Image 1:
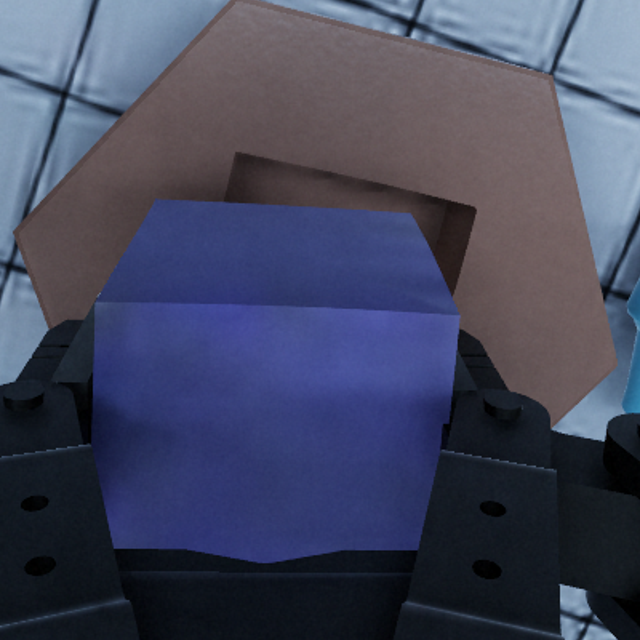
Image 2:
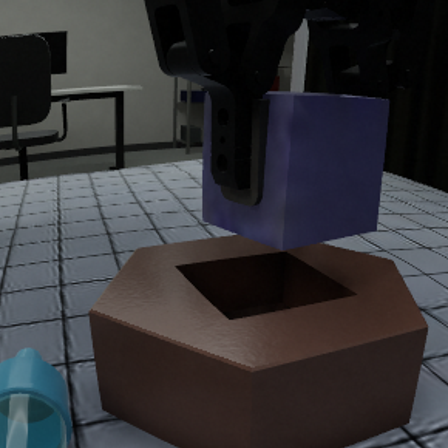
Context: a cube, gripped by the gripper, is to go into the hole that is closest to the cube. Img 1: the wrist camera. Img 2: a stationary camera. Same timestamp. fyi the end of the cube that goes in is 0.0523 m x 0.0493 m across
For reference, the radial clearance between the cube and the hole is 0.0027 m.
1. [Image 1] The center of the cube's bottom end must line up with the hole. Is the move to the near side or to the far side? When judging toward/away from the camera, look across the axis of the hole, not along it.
Far side

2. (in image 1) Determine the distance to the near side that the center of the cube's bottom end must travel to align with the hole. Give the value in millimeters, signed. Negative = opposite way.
-3.2

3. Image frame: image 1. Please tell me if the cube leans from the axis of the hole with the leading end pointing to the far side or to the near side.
Near side

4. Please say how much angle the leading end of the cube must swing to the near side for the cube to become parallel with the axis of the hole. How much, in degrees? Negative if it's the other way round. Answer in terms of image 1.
-2

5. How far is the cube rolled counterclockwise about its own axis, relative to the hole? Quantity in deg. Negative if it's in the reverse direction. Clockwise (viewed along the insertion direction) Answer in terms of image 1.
10

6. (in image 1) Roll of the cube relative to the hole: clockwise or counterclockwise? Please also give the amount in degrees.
Counterclockwise, 10 degrees
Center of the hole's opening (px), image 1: (326, 301)
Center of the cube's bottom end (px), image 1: (276, 330)
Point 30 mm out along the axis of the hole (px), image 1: (337, 357)
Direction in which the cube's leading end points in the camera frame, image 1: [-0.06, -0.22, 0.97]
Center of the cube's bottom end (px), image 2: (287, 225)
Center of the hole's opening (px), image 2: (261, 279)
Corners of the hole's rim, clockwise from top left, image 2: (173, 266), (284, 250), (359, 295), (229, 320)
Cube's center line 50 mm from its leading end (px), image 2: (292, 99)
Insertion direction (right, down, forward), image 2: [-0.06, 0.88, 0.46]
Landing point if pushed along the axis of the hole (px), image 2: (285, 274)
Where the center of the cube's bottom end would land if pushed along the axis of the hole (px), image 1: (276, 293)
